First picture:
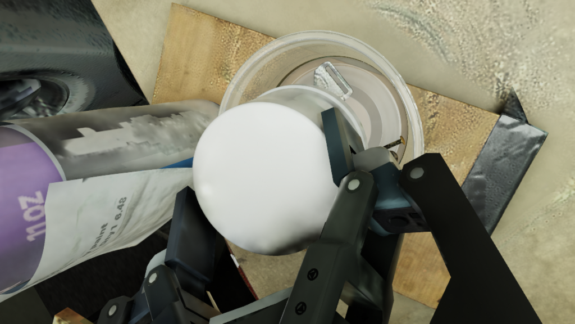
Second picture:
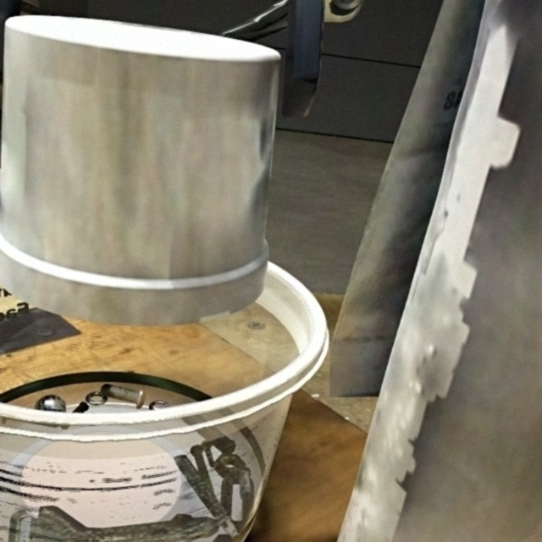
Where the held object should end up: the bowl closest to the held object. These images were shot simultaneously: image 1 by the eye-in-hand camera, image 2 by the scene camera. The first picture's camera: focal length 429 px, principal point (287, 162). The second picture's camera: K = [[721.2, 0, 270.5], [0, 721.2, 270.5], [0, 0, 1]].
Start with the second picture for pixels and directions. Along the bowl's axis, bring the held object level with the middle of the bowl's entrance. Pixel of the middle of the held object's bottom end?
(131, 297)

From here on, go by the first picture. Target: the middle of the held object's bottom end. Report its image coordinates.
(300, 151)

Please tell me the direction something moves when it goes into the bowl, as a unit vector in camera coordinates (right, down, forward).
[0.30, -0.20, 0.93]

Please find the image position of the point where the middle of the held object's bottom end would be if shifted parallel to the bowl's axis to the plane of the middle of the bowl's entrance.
(305, 148)

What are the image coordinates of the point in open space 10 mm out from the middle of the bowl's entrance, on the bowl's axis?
(307, 146)

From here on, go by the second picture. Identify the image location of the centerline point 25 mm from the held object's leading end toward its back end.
(140, 175)

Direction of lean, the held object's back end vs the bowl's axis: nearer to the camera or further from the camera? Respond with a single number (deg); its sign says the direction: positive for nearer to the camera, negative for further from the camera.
-2

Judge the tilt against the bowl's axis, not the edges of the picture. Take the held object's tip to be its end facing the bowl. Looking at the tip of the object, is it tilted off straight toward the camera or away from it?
Toward

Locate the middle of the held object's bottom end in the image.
(133, 266)

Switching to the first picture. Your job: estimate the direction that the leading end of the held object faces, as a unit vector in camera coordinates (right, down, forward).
[0.28, -0.23, 0.93]

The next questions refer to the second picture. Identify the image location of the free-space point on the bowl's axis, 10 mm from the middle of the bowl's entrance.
(115, 262)

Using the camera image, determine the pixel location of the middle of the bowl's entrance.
(113, 296)

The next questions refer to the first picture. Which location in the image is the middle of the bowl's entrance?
(311, 143)
